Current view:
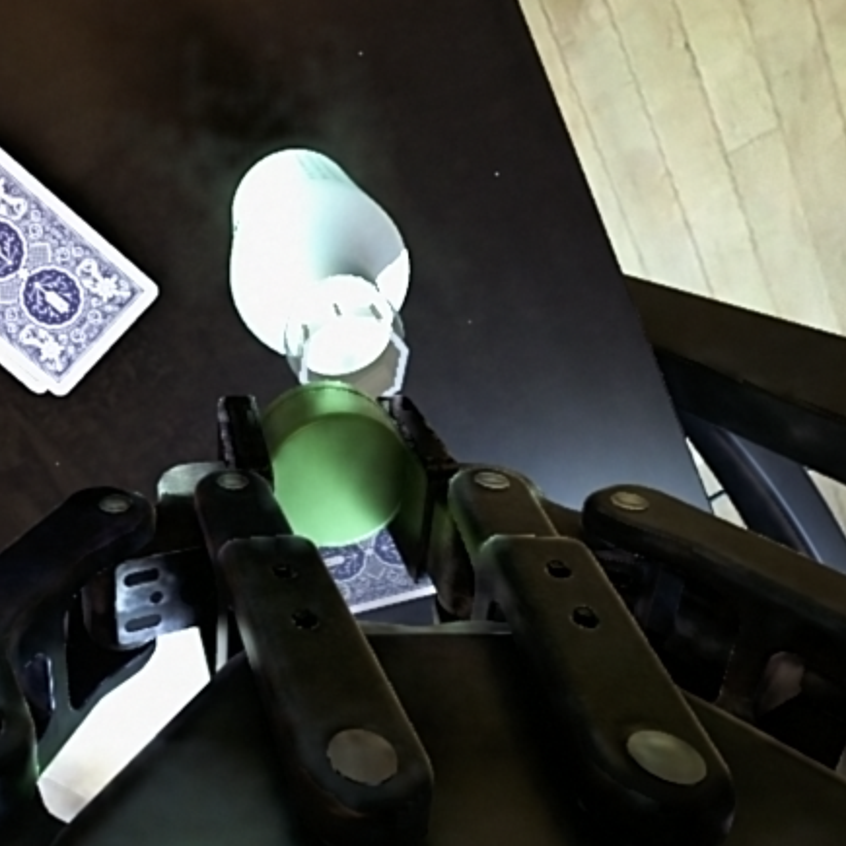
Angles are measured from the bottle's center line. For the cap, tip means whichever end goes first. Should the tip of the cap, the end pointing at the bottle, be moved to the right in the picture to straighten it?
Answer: Yes
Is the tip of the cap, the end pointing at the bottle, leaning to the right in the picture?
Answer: No
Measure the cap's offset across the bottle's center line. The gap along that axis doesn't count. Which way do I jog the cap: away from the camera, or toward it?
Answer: toward
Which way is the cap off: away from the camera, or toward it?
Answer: away
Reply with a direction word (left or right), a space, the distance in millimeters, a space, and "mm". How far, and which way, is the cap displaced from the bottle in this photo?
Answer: left 10.7 mm
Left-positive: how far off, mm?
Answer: 10.7 mm
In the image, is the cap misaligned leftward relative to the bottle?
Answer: Yes
